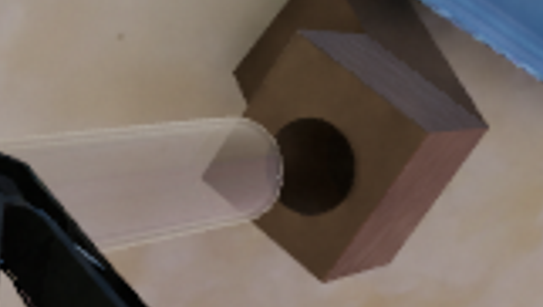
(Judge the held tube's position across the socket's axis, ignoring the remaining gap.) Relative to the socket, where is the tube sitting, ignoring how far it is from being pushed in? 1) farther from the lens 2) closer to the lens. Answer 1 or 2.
2
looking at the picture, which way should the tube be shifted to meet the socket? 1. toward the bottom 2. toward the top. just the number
1
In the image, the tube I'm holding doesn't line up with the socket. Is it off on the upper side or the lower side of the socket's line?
upper
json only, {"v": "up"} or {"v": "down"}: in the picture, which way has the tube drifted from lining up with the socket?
{"v": "up"}
